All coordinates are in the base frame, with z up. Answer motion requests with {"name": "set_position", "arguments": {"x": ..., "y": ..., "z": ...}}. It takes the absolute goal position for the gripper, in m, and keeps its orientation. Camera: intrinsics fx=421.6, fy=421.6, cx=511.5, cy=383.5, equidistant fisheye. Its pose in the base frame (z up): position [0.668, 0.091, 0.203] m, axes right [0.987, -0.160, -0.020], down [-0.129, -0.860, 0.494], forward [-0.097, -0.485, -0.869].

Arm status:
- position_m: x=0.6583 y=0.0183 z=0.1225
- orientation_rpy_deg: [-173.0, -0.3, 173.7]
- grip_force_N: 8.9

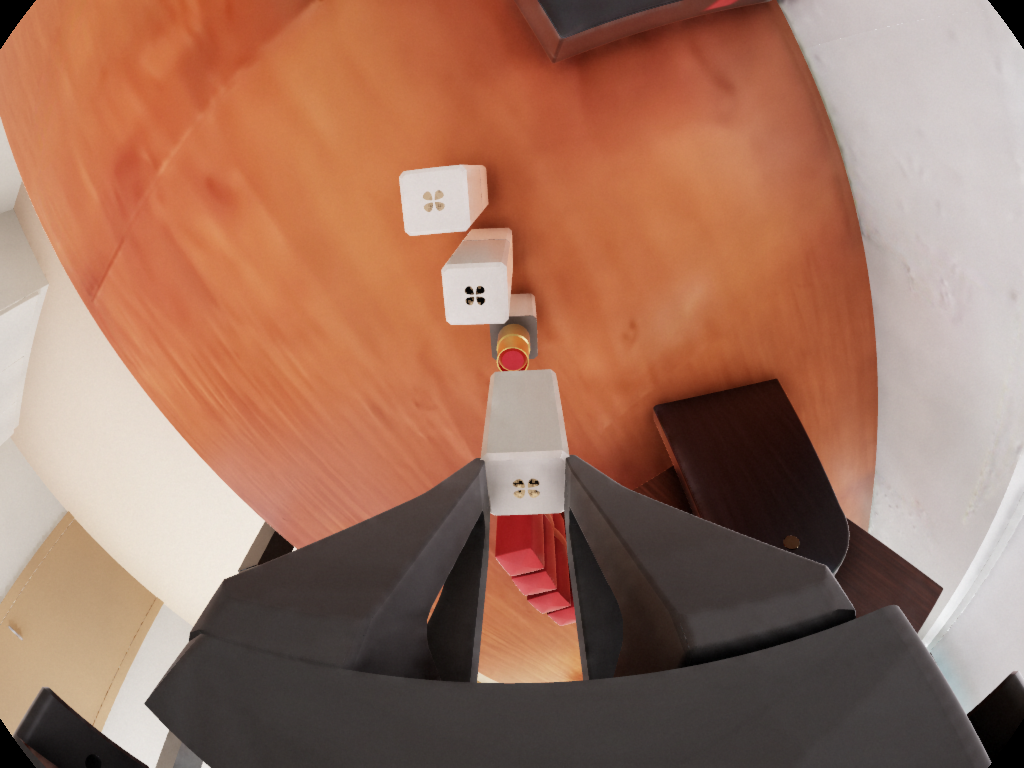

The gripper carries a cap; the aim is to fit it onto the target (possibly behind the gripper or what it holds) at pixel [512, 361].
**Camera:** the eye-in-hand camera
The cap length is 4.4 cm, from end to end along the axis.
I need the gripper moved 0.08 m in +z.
{"name": "set_position", "arguments": {"x": 0.6583, "y": 0.0183, "z": 0.2025}}

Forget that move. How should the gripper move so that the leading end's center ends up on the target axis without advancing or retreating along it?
{"name": "set_position", "arguments": {"x": 0.6535, "y": 0.0167, "z": 0.1225}}
